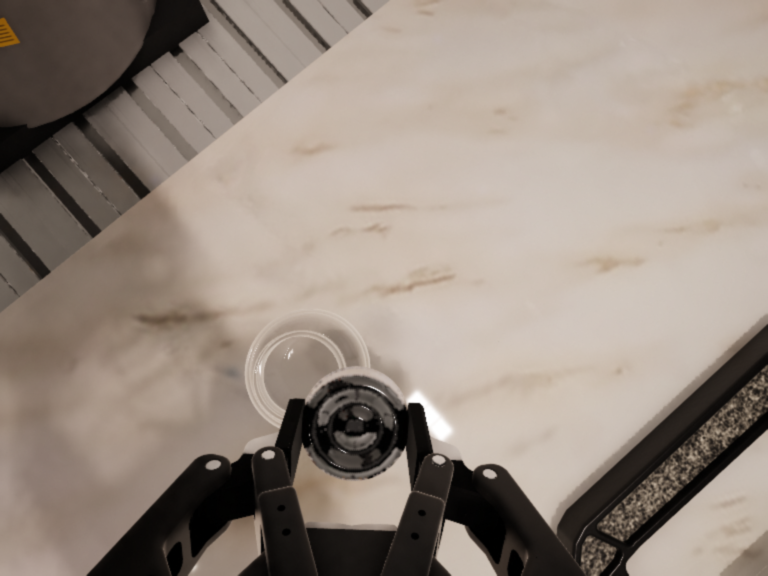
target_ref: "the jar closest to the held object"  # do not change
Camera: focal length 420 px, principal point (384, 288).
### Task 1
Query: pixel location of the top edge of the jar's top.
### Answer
(299, 331)

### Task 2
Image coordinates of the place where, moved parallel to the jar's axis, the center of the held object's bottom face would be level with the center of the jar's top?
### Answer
(355, 414)

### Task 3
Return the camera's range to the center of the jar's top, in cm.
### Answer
22.7 cm

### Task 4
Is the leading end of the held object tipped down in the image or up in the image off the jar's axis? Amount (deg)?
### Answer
9 degrees up

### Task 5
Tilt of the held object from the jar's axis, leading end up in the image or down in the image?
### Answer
Up

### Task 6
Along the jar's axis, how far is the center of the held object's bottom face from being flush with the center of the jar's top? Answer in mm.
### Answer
Hard to tell when looking along the axis: about 0 to 16 mm. A look from the side would settle it.

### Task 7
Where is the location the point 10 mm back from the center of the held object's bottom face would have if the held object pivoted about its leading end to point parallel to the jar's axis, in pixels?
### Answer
(355, 422)

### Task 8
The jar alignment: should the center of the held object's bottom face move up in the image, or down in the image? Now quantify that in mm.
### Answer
19 mm up

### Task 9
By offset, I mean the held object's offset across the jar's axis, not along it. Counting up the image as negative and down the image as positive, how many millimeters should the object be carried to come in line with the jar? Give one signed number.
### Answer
-19 mm

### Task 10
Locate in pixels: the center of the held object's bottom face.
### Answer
(355, 418)

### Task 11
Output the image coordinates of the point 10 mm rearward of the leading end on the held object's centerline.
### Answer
(355, 425)

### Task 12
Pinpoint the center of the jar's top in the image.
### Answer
(298, 377)
